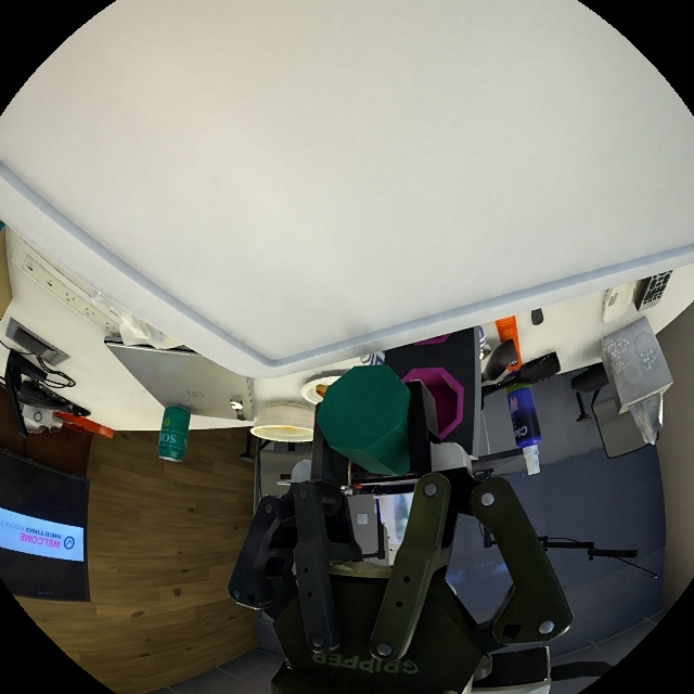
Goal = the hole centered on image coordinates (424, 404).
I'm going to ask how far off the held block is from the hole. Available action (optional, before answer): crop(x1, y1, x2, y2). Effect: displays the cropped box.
crop(250, 310, 500, 560)
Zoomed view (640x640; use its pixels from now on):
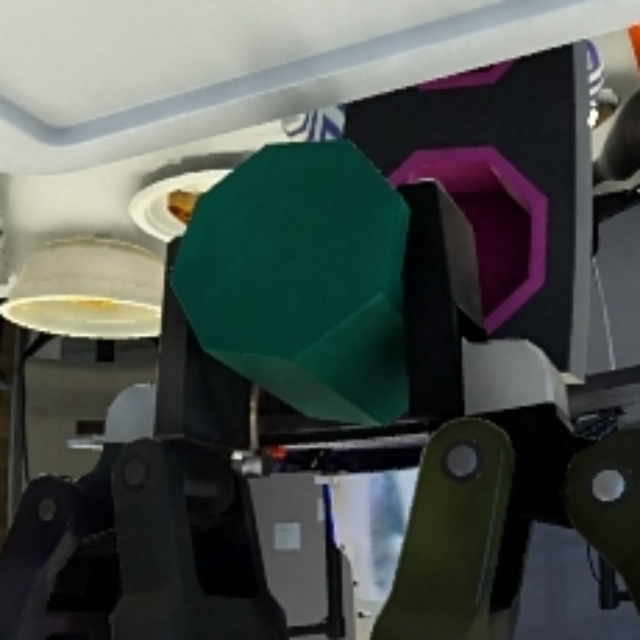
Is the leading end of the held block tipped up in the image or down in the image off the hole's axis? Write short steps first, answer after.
Leading end at [367, 332]
30 mm back along its center line: [304, 267]
If it were straight, that would be at [298, 304]
The difference has a component of 36.9 px up in the image
At about 5.96 px/mm, that's 36.9 / 5.96 = 6.2 mm
Its back end leans asin(6.2 / 30) = 12° that way, so its leading end points down in the image
=> down
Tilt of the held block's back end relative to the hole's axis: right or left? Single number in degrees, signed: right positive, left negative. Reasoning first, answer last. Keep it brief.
Leading end at [367, 332]
30 mm back along its center line: [304, 267]
If it were straight, that would be at [298, 304]
The difference has a component of 5.7 px right
At about 5.6 px/mm, that's 5.7 / 5.6 = 1.0 mm
Its back end leans asin(1.0 / 30) = 2° that way, so its leading end points left
=> 2
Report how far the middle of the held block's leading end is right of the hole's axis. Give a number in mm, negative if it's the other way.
-9.5
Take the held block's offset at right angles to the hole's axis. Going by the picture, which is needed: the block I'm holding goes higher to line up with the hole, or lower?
higher
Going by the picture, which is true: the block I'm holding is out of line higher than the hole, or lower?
lower
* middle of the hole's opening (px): [446, 242]
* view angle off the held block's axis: 29°
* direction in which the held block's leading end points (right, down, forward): [0.47, 0.60, 0.65]
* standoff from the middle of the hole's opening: 30.7 mm
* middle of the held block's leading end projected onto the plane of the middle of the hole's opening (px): [416, 350]
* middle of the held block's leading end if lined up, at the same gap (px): [404, 205]
